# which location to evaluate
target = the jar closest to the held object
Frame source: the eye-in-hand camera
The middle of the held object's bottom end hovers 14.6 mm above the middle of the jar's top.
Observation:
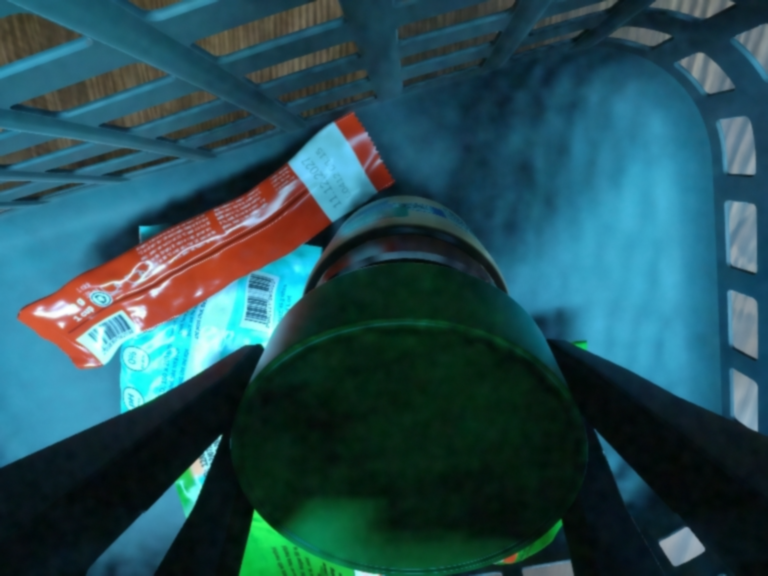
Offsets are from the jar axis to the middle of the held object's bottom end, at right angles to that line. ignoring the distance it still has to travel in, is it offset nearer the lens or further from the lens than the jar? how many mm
further from the lens, 0.6 mm
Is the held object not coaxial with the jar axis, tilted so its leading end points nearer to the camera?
Yes
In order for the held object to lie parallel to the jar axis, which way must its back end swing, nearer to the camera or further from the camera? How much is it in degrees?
7.2° nearer
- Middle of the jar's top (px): (406, 362)
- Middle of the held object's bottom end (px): (405, 396)
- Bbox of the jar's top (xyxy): [293, 251, 522, 456]
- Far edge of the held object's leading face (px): (407, 495)
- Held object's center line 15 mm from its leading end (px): (405, 446)
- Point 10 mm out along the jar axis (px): (406, 382)
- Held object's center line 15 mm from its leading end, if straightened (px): (406, 439)
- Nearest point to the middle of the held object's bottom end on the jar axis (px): (406, 393)
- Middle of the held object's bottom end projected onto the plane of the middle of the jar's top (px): (405, 364)
